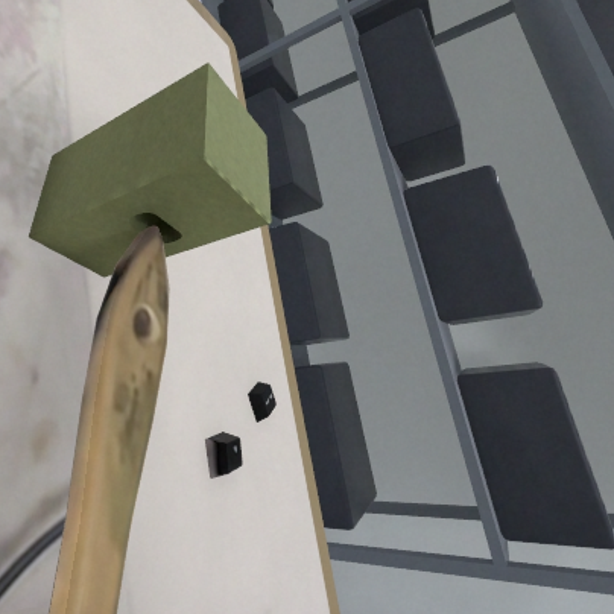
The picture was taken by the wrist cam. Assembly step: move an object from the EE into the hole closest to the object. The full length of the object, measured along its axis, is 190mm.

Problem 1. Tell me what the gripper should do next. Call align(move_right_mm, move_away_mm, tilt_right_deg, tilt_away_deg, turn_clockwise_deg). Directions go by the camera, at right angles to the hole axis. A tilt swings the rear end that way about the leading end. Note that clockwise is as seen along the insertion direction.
align(1.0, 3.4, 2, 4, 0)
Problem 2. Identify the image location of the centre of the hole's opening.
(155, 229)
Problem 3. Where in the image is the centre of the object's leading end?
(152, 228)
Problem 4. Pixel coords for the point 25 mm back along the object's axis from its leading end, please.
(140, 300)
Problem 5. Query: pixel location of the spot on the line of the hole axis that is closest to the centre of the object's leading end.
(154, 234)
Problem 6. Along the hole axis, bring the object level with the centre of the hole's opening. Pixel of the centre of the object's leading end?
(152, 222)
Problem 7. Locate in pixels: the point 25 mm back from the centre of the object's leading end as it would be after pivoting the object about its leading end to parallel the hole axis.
(143, 303)
